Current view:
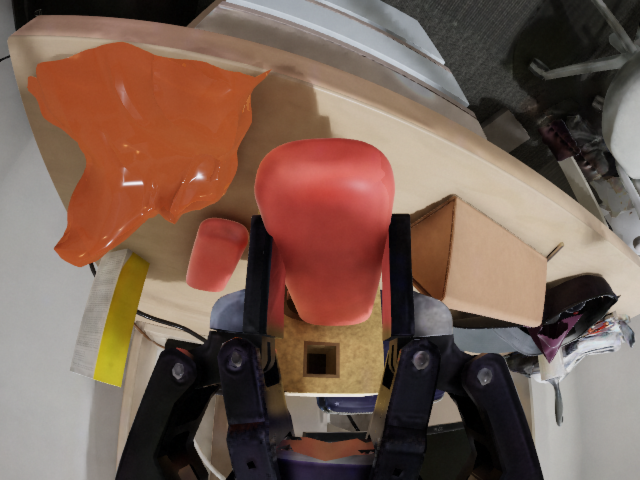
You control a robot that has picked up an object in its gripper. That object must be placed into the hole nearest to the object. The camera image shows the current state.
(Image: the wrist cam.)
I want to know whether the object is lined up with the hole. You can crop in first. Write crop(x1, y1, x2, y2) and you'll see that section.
crop(220, 90, 600, 470)
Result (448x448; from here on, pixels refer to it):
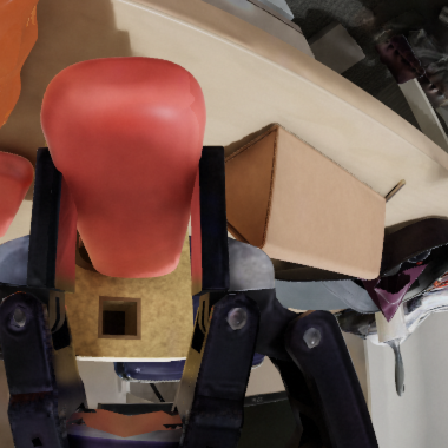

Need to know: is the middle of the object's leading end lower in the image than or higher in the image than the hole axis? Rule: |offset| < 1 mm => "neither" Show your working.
Leading end at [135, 255], hole at [121, 247]
Gap along the axis ≈ 6.6 mm
Pushed straight in, it lands at [132, 259]
Its miss has a component of 11.4 px down in the image
Scale that way ≈ 1.94 px/mm
Offset = 11.4 / 1.94 = 5.9 mm
=> lower

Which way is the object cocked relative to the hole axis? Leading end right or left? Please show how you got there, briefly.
Leading end at [135, 255]
50 mm back along its center line: [131, 207]
If it were straight, that would be at [168, 210]
The difference has a component of 36.1 px left
At about 2.79 px/mm, that's 36.1 / 2.79 = 12.9 mm
Its rear end leans asin(12.9 / 50) = 15° that way, so its leading end points right
=> right

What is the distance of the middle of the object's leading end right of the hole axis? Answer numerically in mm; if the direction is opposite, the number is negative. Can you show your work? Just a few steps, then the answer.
Leading end at [135, 255], hole at [121, 247]
Gap along the axis ≈ 6.6 mm
Pushed straight in, it lands at [132, 259]
Its miss has a component of 11.0 px right
Scale that way ≈ 2.02 px/mm
Offset = 11.0 / 2.02 = 5.4 mm
=> 5.4
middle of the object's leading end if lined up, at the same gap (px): [123, 242]
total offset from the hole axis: 8.0 mm
